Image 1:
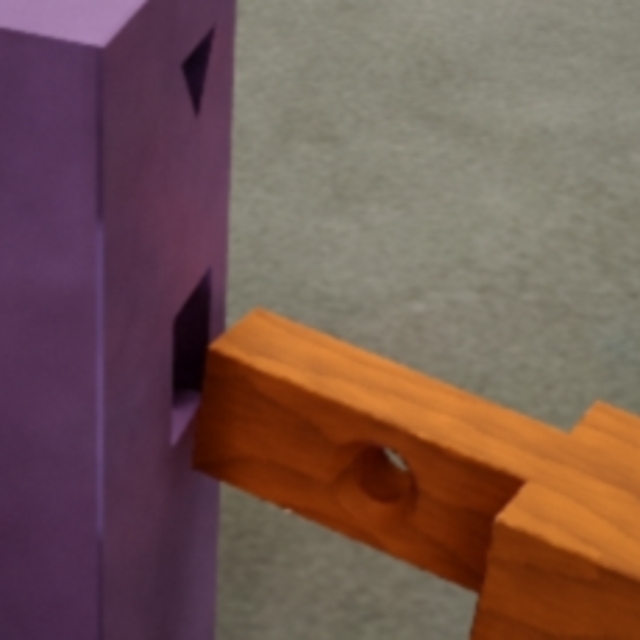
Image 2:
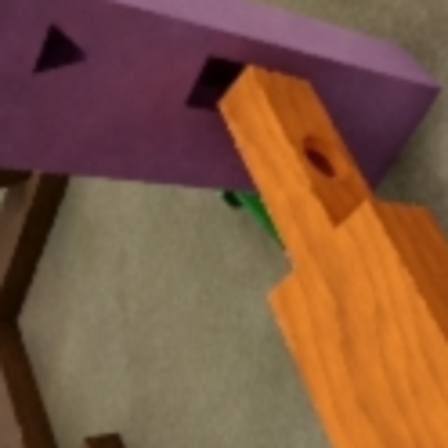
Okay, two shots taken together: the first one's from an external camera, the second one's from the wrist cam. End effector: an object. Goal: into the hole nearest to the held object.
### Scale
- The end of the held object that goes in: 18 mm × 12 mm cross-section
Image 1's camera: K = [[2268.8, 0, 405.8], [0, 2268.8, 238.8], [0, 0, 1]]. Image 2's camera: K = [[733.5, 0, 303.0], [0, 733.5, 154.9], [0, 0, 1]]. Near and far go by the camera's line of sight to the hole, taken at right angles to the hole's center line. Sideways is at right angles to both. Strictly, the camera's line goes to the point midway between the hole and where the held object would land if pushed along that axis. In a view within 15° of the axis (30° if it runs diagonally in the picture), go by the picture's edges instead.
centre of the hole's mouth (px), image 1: (191, 356)
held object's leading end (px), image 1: (223, 387)
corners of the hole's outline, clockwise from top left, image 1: (211, 264), (207, 391), (171, 449), (173, 319)
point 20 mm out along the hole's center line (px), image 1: (349, 391)
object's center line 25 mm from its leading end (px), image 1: (403, 463)
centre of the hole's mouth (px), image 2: (232, 88)
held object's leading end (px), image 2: (263, 91)
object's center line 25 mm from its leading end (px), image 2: (309, 180)
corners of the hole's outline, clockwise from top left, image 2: (208, 55), (280, 72), (254, 118), (183, 105)
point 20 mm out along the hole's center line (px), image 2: (271, 143)
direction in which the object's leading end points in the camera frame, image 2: [-0.40, -0.76, 0.52]
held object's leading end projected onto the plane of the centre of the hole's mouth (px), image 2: (257, 83)
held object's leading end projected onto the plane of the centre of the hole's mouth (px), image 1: (197, 381)
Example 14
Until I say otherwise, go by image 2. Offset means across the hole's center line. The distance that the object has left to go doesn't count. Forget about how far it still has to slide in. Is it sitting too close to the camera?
No
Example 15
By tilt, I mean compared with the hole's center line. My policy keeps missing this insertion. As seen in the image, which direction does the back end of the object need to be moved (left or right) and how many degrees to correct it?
Right, 7 degrees
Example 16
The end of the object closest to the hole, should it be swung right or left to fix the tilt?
It should be swung left.
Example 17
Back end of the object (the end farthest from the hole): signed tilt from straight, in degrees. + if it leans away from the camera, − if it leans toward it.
9°
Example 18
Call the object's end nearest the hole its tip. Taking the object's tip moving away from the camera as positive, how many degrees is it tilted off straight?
-9°
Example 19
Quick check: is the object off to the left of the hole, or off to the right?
It's off to the right.
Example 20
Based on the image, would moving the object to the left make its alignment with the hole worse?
No
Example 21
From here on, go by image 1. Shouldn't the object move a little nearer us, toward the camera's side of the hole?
Yes
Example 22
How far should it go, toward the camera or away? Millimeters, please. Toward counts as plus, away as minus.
+5 mm
